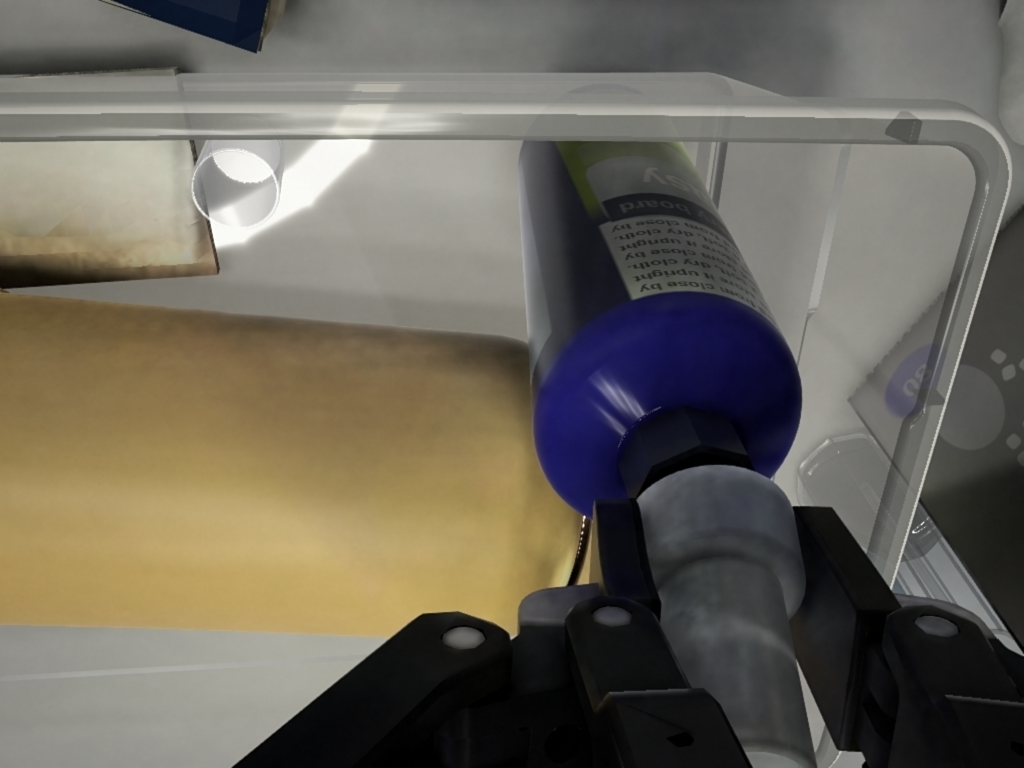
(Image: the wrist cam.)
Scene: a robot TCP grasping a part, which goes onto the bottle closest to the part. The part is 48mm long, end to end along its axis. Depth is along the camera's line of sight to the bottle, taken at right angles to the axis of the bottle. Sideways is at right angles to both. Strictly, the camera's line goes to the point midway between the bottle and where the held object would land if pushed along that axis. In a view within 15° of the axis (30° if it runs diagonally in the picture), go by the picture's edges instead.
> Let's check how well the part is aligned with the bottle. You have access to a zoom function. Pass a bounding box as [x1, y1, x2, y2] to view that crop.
[470, 228, 1010, 768]
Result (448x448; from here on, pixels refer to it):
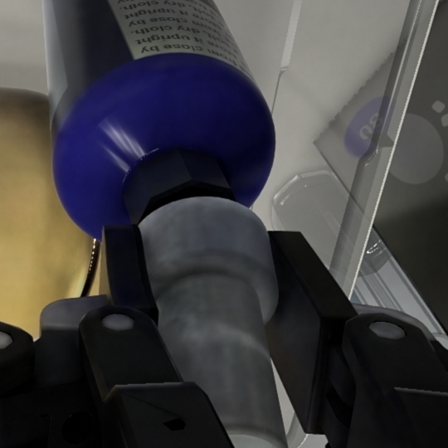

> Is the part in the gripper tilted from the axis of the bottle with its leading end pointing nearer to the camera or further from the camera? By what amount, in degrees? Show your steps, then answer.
Leading end at (197, 248)
30 mm back along its center line: (221, 371)
If it were straight, that would be at (245, 361)
The difference has a component of 1.8 px further from the camera
At about 3.86 px/mm, that's 1.8 / 3.86 = 0.5 mm
Its back end leans asin(0.5 / 30) = 1° that way, so its leading end points nearer to the camera
Answer: nearer, 1°

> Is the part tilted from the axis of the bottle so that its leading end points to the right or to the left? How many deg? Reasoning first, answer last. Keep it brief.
Leading end at (197, 248)
30 mm back along its center line: (221, 371)
If it were straight, that would be at (245, 361)
The difference has a component of 25.8 px to the left
At about 5.87 px/mm, that's 25.8 / 5.87 = 4.4 mm
Its back end leans asin(4.4 / 30) = 8° that way, so its leading end points to the right
Answer: right, 8°

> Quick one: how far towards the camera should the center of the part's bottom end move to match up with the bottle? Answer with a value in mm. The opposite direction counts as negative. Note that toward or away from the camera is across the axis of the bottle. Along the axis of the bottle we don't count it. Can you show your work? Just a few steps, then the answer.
Leading end at (197, 248), bottle at (189, 224)
Gap along the axis ≈ 4.7 mm
Pushed straight on, it lands at (191, 233)
Its miss has a component of 8.5 px further from the camera
Scale that way ≈ 3.67 px/mm
Offset = 8.5 / 3.67 = 2.3 mm
Answer: 2.3
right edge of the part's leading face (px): (266, 229)
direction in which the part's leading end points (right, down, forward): [0.02, -0.59, 0.81]
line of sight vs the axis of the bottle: 42°
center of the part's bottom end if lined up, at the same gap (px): (195, 239)
